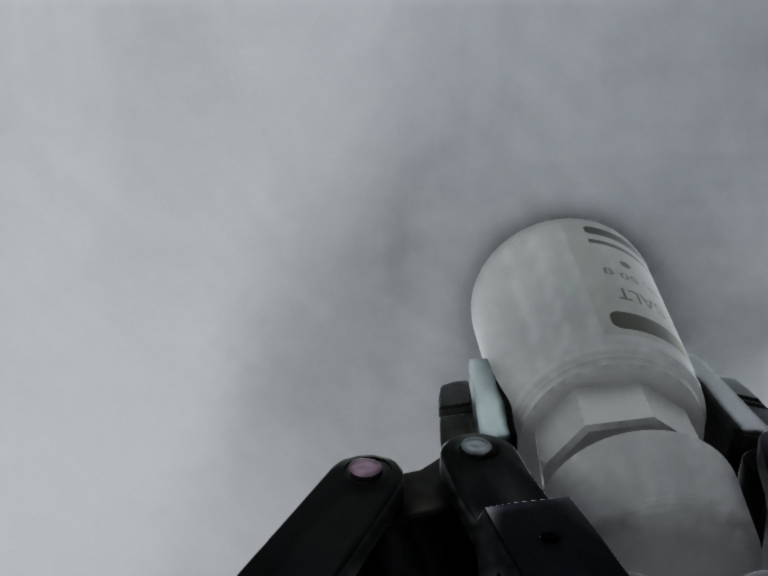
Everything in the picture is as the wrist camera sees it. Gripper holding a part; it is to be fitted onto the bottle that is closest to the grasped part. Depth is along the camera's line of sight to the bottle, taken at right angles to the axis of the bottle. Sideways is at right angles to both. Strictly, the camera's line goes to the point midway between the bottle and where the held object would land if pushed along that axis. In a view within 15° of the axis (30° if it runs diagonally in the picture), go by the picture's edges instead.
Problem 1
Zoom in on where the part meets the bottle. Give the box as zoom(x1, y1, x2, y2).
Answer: zoom(390, 216, 750, 576)
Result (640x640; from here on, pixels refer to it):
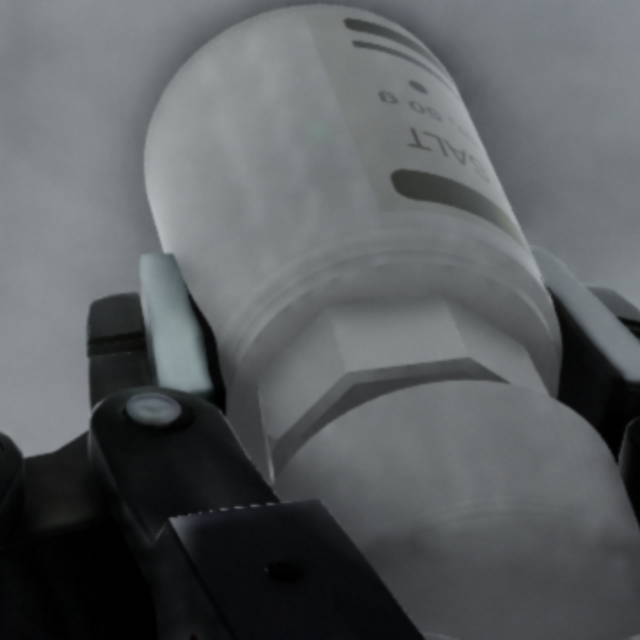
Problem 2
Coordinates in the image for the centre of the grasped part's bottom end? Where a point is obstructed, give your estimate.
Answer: (437, 530)
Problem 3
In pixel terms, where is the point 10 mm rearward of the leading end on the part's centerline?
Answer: (469, 613)
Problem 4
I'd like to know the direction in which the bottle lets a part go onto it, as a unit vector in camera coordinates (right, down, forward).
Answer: [0.05, -0.45, 0.89]
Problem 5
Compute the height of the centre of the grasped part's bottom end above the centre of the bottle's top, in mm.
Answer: 5
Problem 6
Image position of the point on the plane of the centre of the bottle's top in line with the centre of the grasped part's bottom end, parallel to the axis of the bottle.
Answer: (425, 493)
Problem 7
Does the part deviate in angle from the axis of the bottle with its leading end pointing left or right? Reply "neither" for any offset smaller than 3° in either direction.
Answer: neither
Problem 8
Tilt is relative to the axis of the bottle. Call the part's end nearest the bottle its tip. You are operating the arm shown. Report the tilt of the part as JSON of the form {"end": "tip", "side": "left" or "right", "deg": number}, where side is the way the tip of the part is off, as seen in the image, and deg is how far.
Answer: {"end": "tip", "side": "left", "deg": 2}
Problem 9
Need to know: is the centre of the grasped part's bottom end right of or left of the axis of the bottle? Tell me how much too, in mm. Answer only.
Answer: 0 mm
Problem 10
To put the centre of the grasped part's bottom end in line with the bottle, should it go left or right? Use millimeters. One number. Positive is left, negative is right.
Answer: 0
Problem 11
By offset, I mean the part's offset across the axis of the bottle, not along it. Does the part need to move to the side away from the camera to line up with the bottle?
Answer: No
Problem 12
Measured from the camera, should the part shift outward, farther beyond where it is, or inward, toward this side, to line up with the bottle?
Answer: Inward
